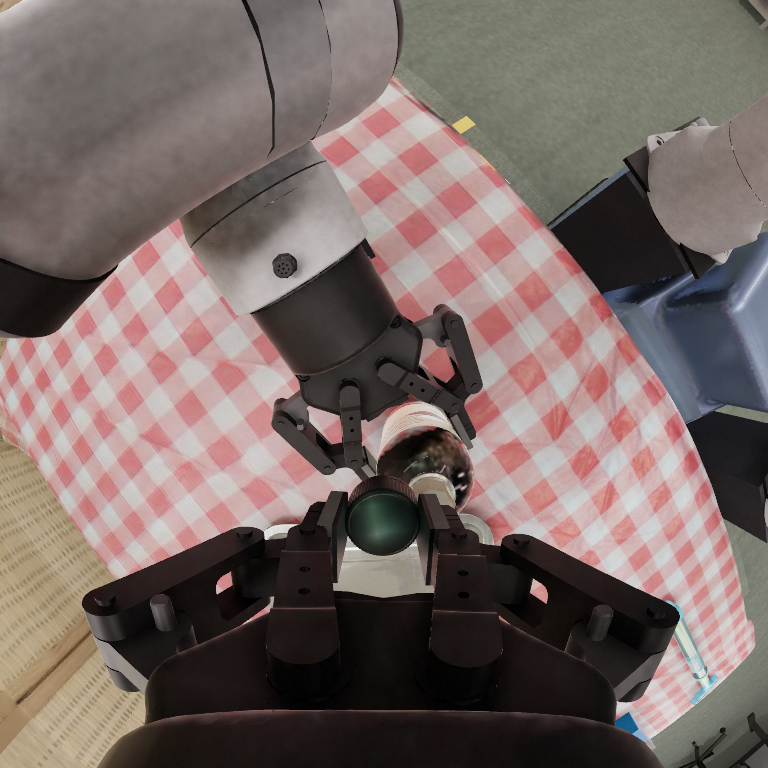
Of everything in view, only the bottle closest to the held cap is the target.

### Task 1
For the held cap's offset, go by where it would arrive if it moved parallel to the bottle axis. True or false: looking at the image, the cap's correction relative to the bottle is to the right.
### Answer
True
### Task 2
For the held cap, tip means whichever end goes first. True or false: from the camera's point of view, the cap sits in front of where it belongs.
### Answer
True
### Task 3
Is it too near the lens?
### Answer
Yes
